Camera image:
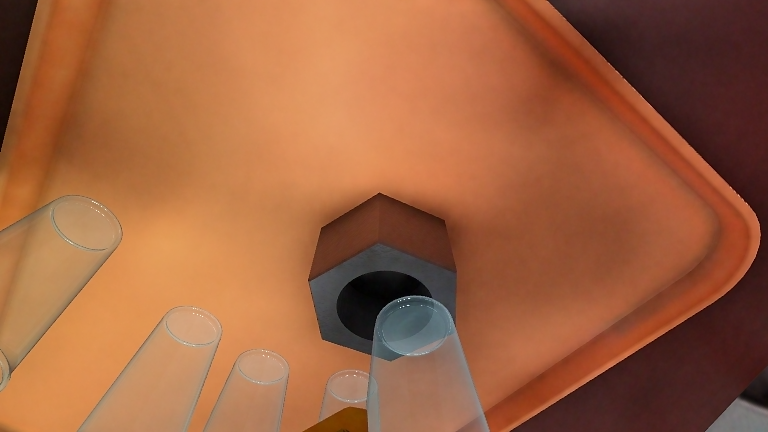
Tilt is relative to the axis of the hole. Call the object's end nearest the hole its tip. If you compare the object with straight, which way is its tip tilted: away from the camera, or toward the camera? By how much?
Away from the camera, 5 degrees

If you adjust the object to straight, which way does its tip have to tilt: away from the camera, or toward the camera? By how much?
Toward the camera, 5 degrees

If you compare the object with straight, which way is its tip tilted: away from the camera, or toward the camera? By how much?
Away from the camera, 5 degrees

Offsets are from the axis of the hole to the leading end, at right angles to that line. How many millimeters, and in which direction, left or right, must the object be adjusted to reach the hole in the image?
8 mm, left

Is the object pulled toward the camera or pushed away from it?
pushed

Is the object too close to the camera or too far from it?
Too far
